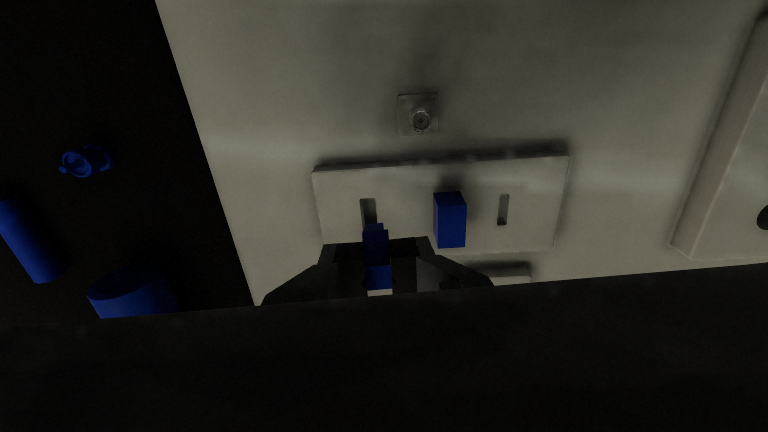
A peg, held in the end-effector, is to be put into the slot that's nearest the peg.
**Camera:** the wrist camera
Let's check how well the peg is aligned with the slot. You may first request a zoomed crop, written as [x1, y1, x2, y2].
[330, 180, 480, 330]
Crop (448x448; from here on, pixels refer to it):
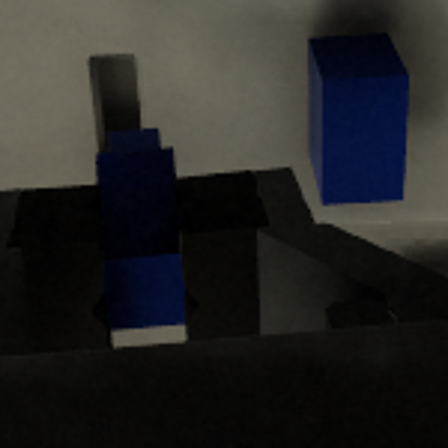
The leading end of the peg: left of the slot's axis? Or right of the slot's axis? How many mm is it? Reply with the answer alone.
right, 4.5 mm
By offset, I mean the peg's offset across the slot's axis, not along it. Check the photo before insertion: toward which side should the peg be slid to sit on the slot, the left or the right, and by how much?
The left, 4.5 mm
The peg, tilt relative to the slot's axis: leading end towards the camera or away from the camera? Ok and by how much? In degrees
away, 3.9 degrees
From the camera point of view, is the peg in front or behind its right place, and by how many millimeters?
In front, 0.8 mm
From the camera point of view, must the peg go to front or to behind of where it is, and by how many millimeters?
To behind, 0.8 mm
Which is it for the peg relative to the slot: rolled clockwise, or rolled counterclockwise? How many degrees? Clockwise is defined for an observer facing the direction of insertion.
clockwise, 0.1 degrees
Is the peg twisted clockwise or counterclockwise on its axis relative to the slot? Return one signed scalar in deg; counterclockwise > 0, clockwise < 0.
-0.1
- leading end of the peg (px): [140, 189]
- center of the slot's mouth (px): [117, 109]
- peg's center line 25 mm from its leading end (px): [145, 292]
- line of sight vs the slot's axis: 27.2 degrees
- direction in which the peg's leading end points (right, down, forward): [-0.04, -0.39, 0.92]
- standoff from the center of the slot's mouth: 25.3 mm
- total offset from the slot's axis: 4.6 mm
